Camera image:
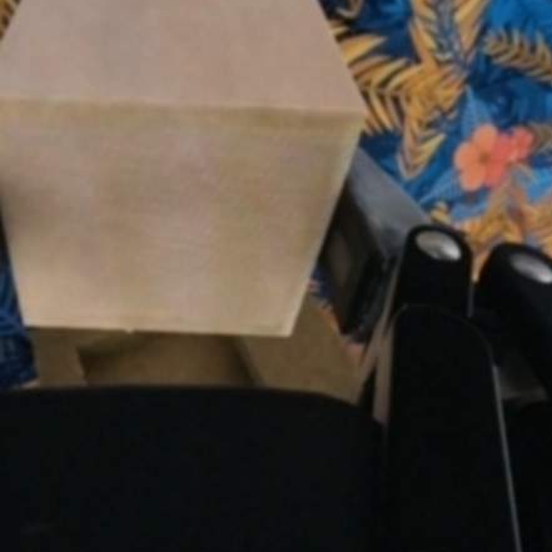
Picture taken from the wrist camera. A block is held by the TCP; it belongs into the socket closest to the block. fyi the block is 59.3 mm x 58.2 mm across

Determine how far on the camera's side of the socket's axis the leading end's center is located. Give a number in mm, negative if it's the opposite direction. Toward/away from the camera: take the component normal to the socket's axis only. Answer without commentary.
-0.6
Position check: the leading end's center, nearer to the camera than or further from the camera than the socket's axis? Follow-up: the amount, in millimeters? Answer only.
Further, 0.6 mm
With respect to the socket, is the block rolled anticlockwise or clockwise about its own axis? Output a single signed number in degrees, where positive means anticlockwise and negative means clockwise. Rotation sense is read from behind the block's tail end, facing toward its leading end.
-19.8
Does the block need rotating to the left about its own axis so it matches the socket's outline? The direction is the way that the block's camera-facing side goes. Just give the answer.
No
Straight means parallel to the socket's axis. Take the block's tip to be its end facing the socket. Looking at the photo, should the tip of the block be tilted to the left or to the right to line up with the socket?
To the right.
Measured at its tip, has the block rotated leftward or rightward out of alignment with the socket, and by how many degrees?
Leftward, 7.0°
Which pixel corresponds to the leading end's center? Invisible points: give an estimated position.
(159, 236)
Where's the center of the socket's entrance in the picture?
(175, 390)
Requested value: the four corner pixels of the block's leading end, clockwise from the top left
(61, 161), (260, 170), (290, 337), (23, 326)
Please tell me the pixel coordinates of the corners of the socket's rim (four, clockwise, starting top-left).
(74, 348), (221, 299), (293, 438), (116, 508)
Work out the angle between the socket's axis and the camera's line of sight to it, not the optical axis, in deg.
27.2°
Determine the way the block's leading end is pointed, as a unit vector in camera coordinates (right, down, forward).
[-0.04, 0.74, 0.68]
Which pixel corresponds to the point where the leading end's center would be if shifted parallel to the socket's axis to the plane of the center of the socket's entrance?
(177, 388)
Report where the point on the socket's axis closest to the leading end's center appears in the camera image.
(157, 238)
